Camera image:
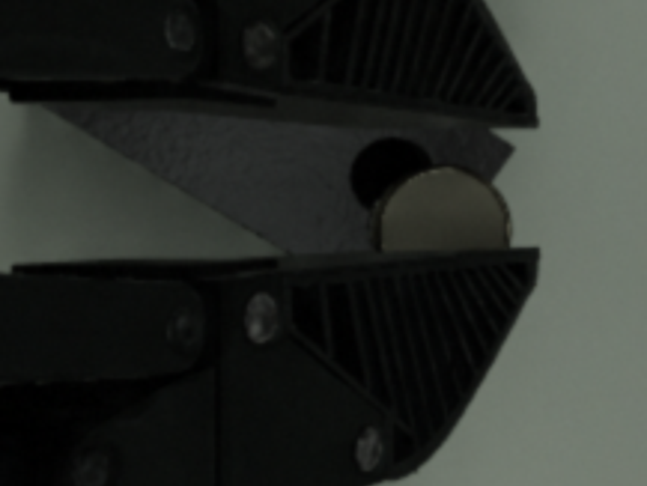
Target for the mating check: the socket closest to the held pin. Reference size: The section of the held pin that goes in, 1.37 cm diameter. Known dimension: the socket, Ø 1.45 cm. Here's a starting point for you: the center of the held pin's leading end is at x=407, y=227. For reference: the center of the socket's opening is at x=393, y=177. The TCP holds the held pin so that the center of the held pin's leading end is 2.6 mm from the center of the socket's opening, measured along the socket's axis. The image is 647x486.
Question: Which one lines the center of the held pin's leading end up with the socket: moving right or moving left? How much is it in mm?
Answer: Left, 2.1 mm

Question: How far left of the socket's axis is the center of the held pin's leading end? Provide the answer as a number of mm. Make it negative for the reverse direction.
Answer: -2.1

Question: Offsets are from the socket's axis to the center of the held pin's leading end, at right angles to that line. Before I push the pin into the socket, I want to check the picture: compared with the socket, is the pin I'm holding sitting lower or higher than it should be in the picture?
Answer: lower

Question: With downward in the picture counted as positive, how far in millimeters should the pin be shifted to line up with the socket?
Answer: -8.7 mm

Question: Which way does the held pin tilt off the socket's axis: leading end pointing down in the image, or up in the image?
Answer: Down

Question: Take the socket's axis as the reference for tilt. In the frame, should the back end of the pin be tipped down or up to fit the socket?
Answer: down

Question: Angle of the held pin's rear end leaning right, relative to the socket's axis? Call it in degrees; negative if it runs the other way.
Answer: 1

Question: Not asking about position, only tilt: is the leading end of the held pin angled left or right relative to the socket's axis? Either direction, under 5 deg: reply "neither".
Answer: neither

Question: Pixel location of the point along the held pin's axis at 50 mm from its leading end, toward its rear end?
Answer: x=434, y=229

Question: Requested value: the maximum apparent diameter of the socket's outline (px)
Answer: 86 px

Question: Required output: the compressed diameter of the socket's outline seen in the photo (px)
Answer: 80 px

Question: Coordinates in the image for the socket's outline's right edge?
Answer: x=436, y=177

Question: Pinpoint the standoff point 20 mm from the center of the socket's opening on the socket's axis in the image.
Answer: x=399, y=181

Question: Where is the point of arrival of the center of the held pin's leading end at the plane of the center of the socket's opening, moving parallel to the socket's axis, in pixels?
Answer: x=406, y=226
